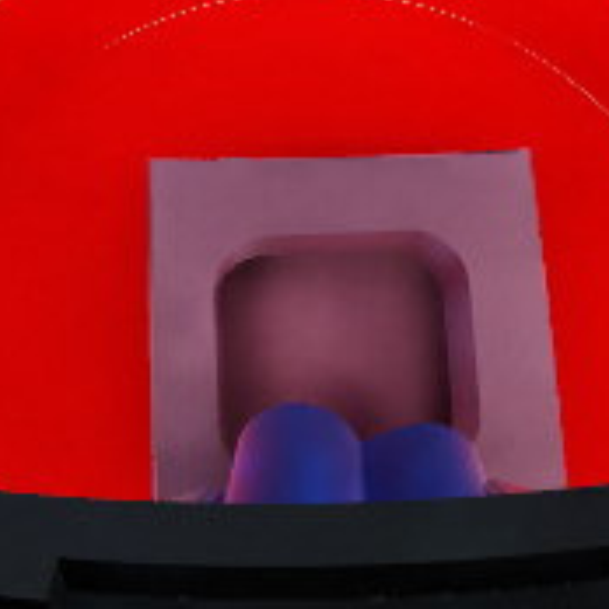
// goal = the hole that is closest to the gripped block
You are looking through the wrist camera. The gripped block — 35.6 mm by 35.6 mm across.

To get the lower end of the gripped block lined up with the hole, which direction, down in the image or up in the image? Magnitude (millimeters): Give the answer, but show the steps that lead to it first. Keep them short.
Leading end at (346, 518), hole at (347, 356)
Gap along the axis ≈ 8.9 mm
Pushed straight in, it lands at (339, 514)
Its miss has a component of 158.6 px down in the image
Scale that way ≈ 6.1 px/mm
Offset = 158.6 / 6.1 = 26.0 mm
Answer: 26.0 mm up
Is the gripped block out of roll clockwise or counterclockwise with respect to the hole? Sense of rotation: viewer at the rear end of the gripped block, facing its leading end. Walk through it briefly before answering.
Across its leading end, its midline runs from (226, 496) to (465, 534)
Matched to the hole, that would run from (225, 519) to (468, 511)
So it's rolled about 13° clockwise
Answer: Clockwise
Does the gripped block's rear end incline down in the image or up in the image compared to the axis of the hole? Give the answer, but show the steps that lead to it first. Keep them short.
Leading end at (346, 518)
10 mm back along its center line: (348, 547)
If it were straight, that would be at (356, 522)
The difference has a component of 25.8 px down in the image
At about 6.73 px/mm, that's 25.8 / 6.73 = 3.8 mm
Its rear end leans asin(3.8 / 10) = 22° that way, so its leading end points up in the image
Answer: Down
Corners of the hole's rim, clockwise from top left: (212, 235), (463, 226), (486, 470), (221, 488)
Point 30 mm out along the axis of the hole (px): (378, 338)
